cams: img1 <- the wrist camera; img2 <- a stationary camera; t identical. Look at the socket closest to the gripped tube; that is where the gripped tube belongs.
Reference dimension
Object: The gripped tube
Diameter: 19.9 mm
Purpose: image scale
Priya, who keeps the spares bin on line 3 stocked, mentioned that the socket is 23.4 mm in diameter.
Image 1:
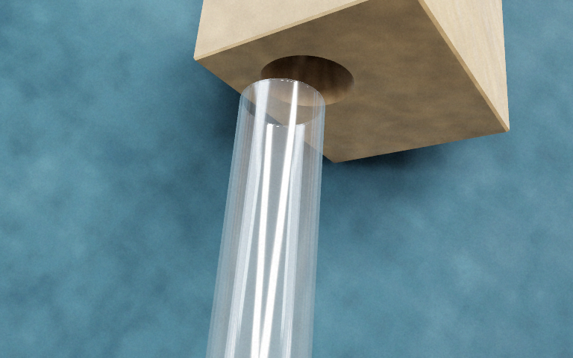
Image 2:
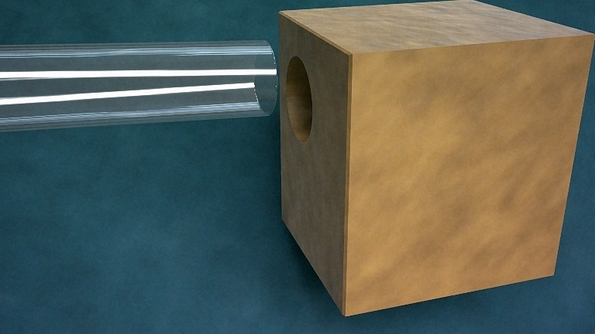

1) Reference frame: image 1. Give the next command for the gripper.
Tilt the gripped tube's tail end 5 deg further from the camera, pivoting on its leading end. Move the gripped tube 5.3 mm to the right and 3.8 mm further from the camera. Then push it straight in.
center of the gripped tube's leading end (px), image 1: (282, 103)
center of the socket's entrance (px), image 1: (306, 82)
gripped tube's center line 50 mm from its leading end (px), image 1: (262, 317)
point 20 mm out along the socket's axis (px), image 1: (300, 157)
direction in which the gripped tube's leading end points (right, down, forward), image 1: [0.07, -0.89, 0.45]
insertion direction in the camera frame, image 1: [0.09, -0.93, 0.37]
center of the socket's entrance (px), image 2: (298, 99)
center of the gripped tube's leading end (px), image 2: (265, 78)
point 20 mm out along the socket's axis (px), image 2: (225, 106)
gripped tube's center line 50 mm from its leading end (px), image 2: (65, 86)
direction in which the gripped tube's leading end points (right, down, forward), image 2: [0.93, -0.09, 0.35]
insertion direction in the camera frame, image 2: [0.95, -0.12, 0.27]
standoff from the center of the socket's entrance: 8.4 mm
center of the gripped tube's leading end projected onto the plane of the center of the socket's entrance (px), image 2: (296, 75)
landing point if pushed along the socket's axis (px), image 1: (285, 72)
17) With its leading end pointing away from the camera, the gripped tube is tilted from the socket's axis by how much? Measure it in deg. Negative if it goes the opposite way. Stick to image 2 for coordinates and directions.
4
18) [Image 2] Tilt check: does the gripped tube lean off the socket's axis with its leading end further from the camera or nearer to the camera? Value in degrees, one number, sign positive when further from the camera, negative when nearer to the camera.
4
